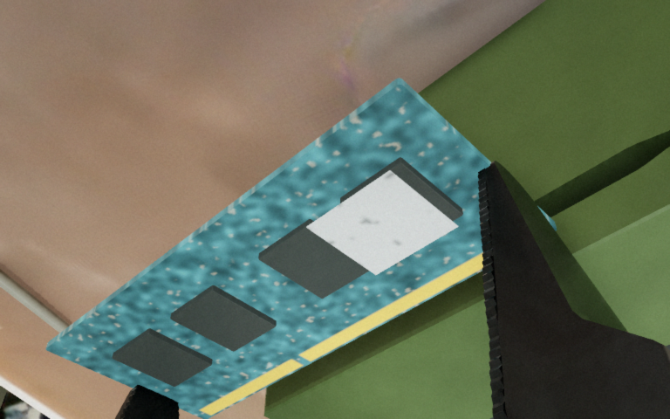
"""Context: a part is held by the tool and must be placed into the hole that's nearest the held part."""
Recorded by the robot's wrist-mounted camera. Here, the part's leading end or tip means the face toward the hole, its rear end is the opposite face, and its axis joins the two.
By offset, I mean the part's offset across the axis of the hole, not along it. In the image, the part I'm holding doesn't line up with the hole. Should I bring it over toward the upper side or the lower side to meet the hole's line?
upper

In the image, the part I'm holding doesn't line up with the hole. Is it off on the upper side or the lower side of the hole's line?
lower
